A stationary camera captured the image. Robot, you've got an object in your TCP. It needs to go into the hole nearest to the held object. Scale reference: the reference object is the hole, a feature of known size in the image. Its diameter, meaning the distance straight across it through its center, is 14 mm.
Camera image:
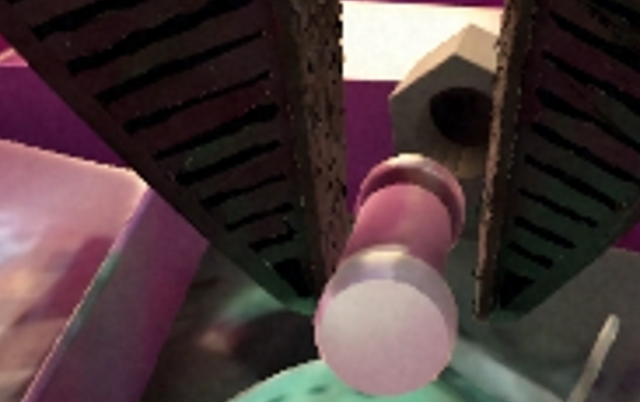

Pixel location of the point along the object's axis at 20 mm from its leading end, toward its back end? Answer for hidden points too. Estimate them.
(389, 263)

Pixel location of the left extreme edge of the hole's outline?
(414, 133)

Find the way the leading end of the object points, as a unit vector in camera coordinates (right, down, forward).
[-0.01, -0.30, 0.95]

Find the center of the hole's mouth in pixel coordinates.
(461, 132)

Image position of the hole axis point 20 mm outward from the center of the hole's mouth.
(451, 166)

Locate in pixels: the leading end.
(412, 202)

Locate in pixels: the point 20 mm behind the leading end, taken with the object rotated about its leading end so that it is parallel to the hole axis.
(389, 259)

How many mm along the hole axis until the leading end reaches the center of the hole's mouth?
Unclear when looking along the axis: probably 28 to 44 mm. A side view would settle it.

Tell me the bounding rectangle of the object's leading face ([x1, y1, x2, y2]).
[360, 152, 464, 251]

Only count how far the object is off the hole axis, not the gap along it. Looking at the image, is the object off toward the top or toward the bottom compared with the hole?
It's off toward the bottom of the image.

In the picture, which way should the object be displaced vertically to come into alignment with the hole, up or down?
Up

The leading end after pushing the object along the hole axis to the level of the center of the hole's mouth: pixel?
(438, 142)
